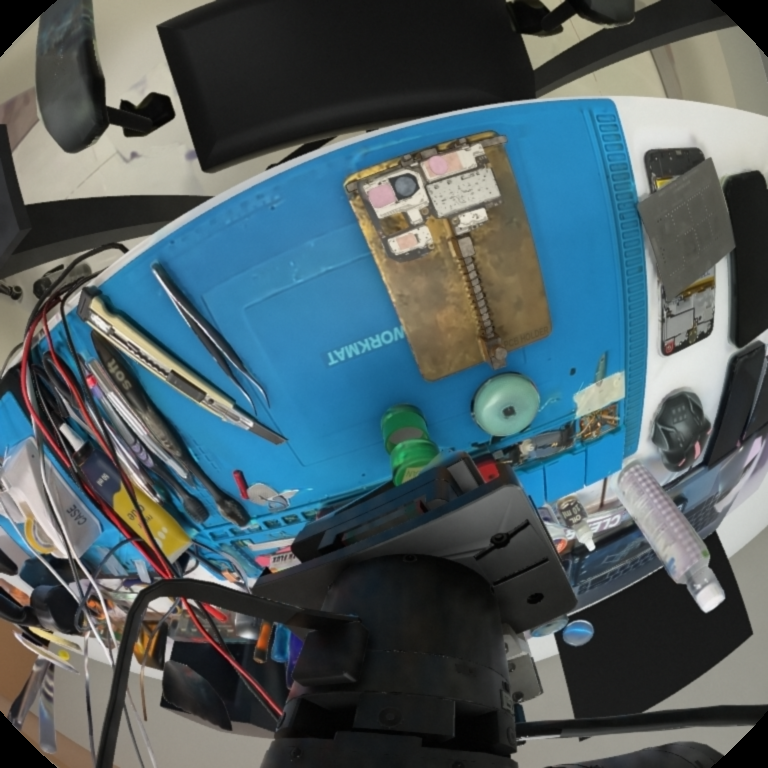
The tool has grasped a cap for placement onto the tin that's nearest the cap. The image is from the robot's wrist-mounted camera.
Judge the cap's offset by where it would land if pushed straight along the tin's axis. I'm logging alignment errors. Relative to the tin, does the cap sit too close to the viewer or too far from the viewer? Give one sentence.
It sits too far from the viewer.
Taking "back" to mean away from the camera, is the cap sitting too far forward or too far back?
too far back
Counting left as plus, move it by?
2.6 mm
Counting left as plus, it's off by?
-2.6 mm
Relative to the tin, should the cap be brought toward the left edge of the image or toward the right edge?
It should be brought toward the left edge.
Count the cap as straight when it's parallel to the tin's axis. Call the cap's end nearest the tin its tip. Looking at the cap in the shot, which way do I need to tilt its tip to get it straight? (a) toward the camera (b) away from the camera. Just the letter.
b
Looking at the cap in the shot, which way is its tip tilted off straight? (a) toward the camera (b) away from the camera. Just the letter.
a
